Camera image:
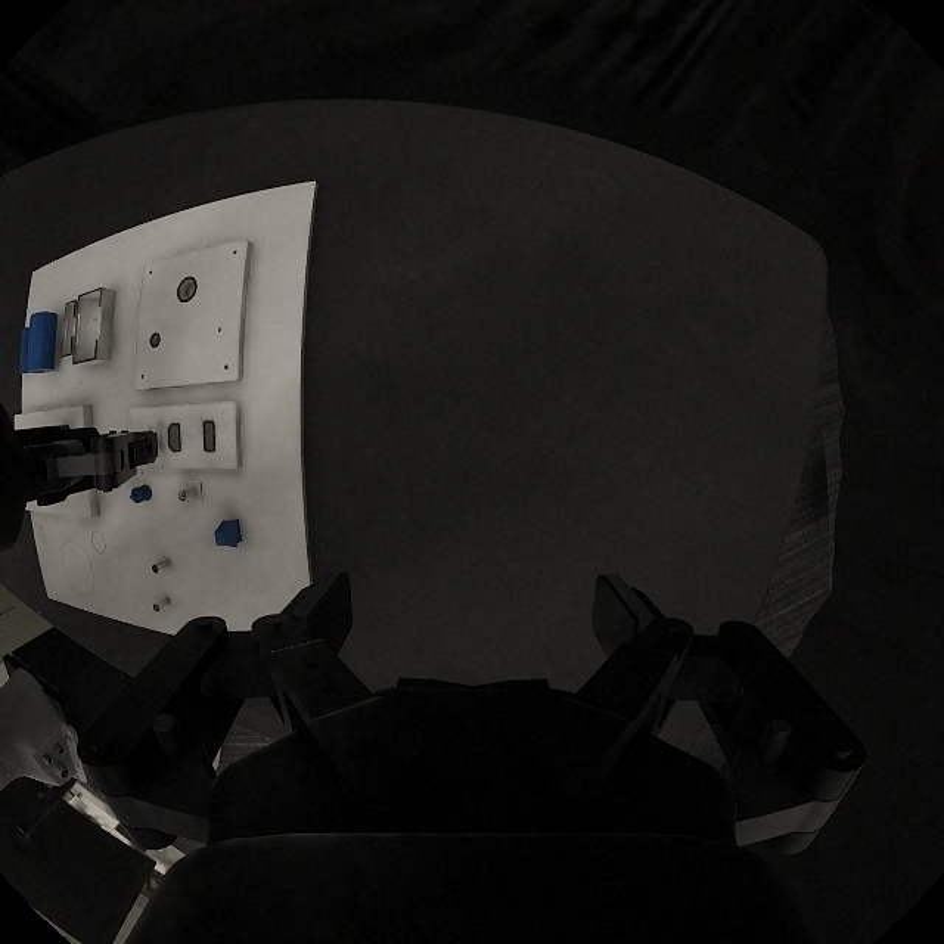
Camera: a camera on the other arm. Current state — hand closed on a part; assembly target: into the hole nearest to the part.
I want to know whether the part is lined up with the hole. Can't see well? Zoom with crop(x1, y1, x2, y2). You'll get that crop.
crop(110, 380, 260, 530)
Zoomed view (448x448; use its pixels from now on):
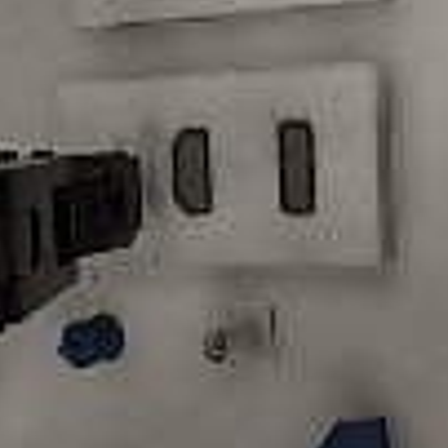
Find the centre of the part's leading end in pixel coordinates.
[130, 192]
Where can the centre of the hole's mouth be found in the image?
[191, 171]
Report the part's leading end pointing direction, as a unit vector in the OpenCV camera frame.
[0.00, -0.16, 0.99]
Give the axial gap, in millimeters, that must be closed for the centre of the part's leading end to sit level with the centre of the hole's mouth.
31.1 mm
